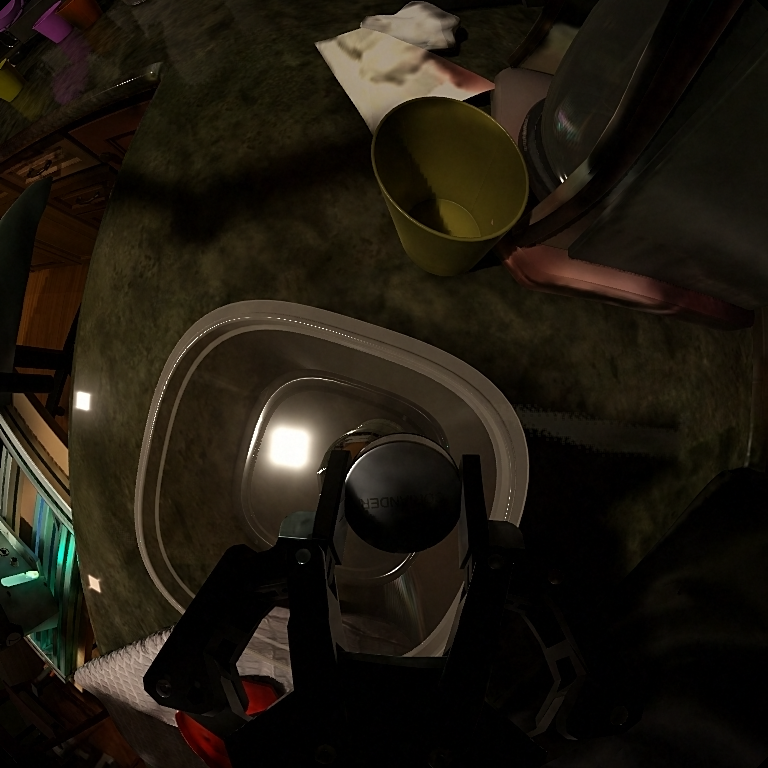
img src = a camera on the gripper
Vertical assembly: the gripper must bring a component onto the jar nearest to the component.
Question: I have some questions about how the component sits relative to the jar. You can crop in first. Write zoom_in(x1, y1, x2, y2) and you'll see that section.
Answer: zoom_in(240, 300, 570, 630)
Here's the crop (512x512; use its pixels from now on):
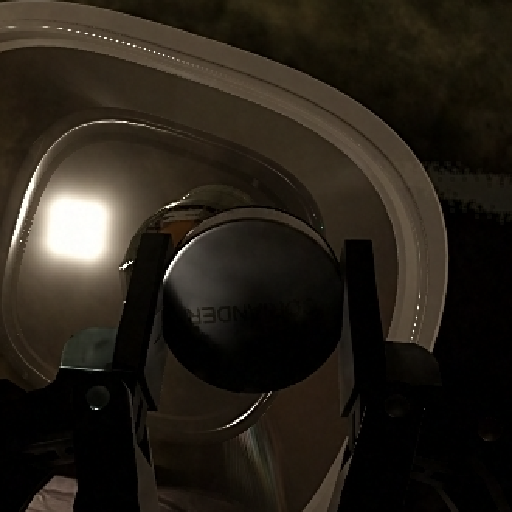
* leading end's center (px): (253, 291)
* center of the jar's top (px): (187, 282)
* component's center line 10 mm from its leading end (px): (251, 305)
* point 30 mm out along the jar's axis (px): (167, 315)
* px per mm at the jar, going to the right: 3.7
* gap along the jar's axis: 8.1 mm
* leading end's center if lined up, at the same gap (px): (182, 290)
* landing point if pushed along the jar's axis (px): (254, 284)
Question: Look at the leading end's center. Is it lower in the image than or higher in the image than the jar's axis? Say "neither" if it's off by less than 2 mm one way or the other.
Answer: neither
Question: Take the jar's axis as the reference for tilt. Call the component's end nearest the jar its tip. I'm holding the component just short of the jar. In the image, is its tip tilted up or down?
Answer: Up
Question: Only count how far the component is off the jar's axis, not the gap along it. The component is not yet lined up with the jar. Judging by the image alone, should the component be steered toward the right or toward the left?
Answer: Toward the left
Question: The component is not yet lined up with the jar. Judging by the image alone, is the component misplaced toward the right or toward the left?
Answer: Toward the right
